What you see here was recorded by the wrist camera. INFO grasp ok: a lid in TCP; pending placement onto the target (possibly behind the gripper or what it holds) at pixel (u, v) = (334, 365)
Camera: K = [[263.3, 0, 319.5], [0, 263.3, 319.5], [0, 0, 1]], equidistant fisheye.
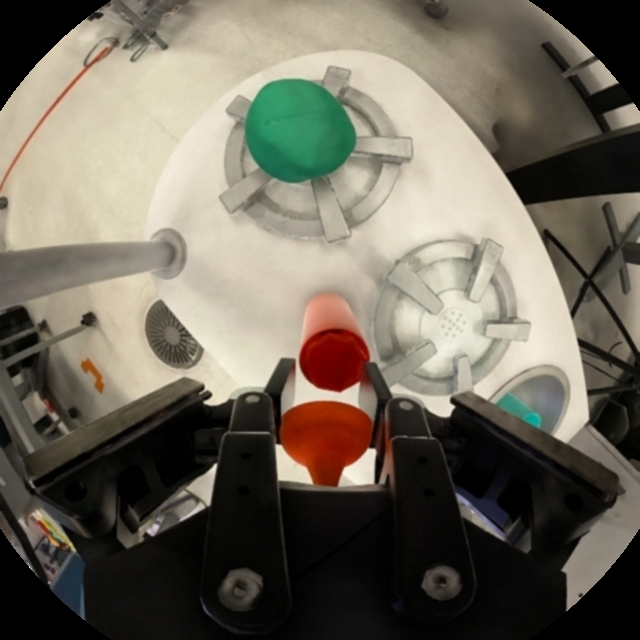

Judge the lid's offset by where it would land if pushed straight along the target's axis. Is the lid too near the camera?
No

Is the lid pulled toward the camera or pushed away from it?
pushed

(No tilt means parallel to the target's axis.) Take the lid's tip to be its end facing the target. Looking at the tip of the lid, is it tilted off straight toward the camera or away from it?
Toward

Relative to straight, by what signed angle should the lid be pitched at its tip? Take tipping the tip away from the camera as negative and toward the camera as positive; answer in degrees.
-13°

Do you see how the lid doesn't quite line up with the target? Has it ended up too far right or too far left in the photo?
It's ended up too far left.

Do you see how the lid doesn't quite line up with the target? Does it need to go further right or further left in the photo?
It needs to go further right.

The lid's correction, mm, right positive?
2 mm
